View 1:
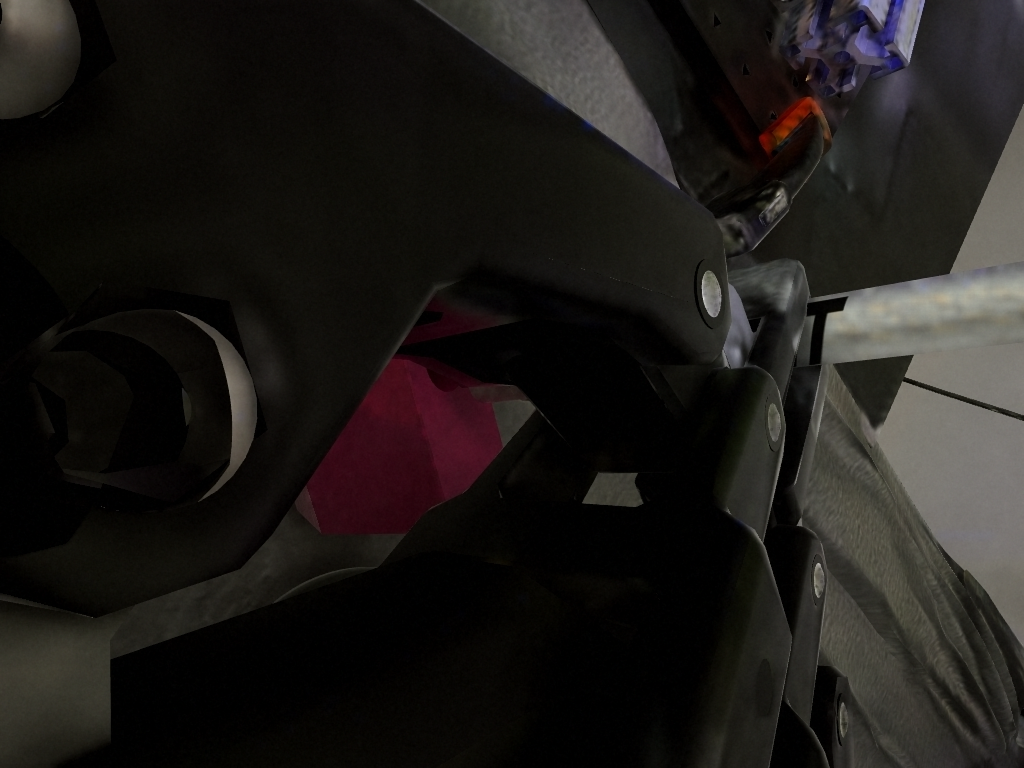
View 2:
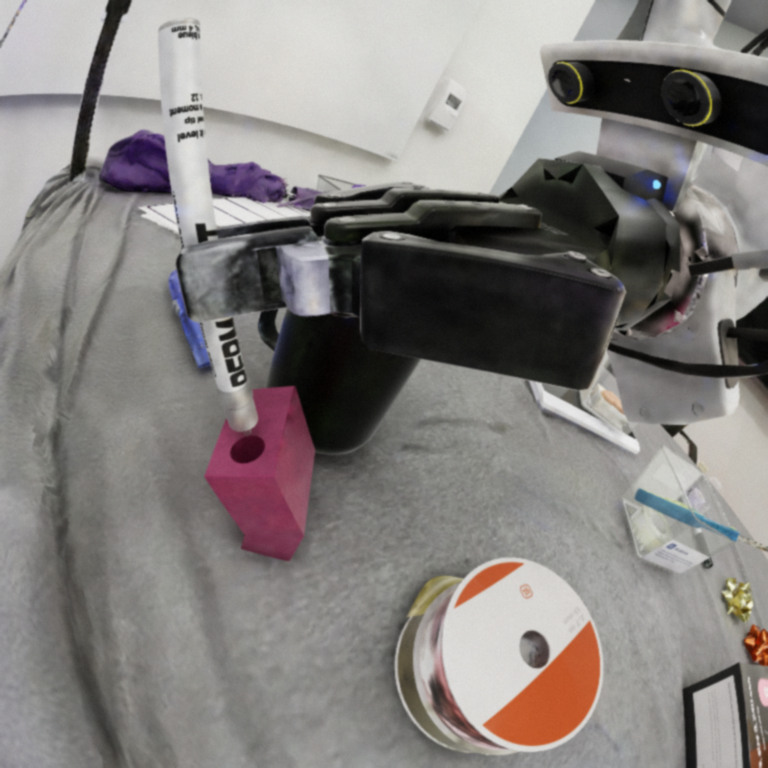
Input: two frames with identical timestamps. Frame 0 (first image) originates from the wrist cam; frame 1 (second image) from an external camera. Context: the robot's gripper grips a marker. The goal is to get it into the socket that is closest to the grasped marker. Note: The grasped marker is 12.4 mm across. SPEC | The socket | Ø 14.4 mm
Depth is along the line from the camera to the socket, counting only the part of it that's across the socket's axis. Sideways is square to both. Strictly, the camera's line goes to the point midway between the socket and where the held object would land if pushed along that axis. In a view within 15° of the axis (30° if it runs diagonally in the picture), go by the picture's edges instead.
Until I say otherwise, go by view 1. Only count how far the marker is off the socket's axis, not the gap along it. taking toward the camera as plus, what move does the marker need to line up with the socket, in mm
+1 mm

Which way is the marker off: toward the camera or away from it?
Away from the camera, 1 mm.

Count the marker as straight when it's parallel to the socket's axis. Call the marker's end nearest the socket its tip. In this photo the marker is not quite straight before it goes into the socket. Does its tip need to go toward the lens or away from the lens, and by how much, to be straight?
Toward the lens, 5°

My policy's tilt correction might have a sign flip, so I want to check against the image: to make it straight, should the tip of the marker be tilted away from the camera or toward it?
The tip should be tilted toward the camera.

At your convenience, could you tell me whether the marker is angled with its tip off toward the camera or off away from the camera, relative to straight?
Away

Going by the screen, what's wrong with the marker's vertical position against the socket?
It's low
